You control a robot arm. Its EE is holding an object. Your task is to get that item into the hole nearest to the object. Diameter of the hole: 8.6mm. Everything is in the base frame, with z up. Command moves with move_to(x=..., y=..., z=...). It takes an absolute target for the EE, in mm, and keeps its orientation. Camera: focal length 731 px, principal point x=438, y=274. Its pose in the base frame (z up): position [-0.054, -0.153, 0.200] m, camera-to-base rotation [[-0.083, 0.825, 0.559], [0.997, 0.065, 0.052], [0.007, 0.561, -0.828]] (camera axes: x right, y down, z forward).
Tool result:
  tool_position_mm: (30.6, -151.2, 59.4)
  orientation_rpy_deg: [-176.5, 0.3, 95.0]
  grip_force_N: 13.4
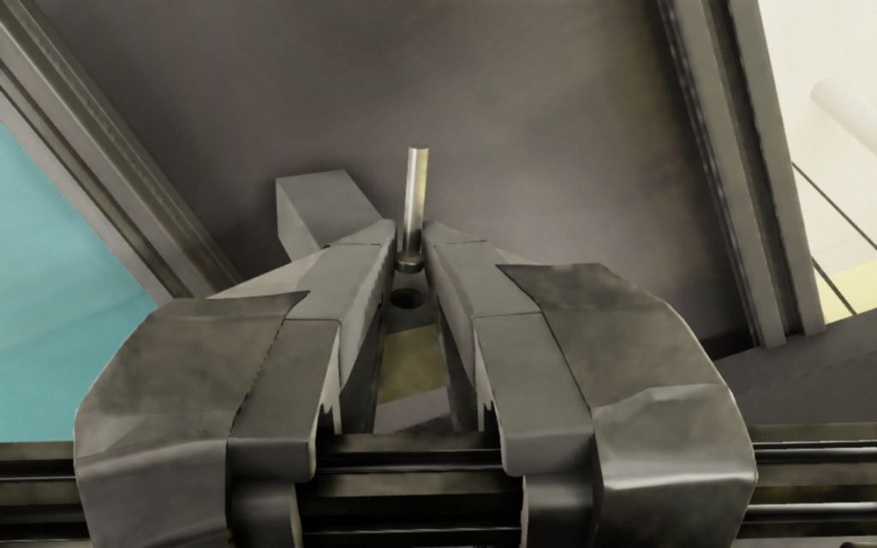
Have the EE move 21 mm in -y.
move_to(x=30.6, y=-172.2, z=59.4)
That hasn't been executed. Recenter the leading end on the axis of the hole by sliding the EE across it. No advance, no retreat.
move_to(x=30.6, y=-151.0, z=56.8)
